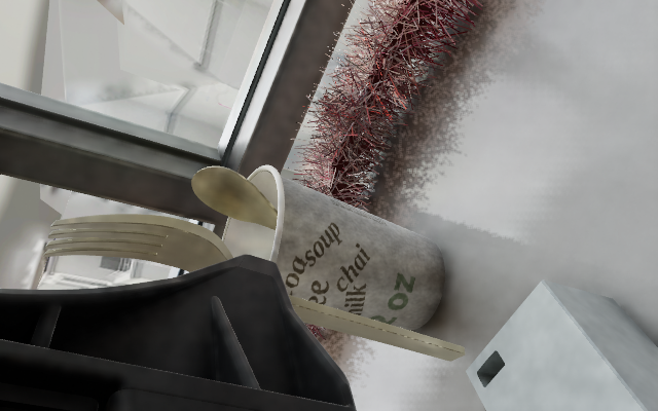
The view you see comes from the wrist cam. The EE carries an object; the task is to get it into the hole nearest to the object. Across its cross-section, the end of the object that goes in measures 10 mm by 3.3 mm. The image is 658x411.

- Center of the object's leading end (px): (457, 354)
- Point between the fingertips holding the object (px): (247, 280)
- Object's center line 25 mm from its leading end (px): (404, 338)
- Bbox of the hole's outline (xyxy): [475, 348, 505, 388]
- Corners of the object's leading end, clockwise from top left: (449, 354), (465, 346), (466, 354), (450, 361)
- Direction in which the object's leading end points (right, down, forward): [0.87, 0.33, 0.36]
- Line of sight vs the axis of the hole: 46 degrees
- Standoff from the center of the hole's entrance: 16.6 mm
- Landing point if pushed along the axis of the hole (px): (489, 359)
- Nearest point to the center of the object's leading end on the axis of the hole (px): (458, 363)
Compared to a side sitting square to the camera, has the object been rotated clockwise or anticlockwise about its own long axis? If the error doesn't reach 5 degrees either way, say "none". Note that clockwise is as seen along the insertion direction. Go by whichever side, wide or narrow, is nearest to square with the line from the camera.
Anticlockwise
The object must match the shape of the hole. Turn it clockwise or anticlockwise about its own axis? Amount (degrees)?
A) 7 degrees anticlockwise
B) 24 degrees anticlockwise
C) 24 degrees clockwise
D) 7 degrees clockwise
B
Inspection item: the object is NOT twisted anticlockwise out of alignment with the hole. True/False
True
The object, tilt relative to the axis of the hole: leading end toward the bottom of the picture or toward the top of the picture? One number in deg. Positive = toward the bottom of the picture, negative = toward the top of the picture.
5
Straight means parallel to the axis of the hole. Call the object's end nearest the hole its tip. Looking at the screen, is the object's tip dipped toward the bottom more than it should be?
Yes
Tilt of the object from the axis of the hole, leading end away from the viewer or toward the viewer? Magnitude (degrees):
Toward, 3 degrees
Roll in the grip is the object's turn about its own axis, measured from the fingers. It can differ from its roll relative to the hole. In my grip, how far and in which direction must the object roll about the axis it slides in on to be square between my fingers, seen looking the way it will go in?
24° counterclockwise
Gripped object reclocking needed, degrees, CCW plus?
+24°
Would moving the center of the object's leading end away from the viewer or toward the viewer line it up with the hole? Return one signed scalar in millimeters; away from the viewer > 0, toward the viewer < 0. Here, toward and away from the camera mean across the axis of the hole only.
-0.8
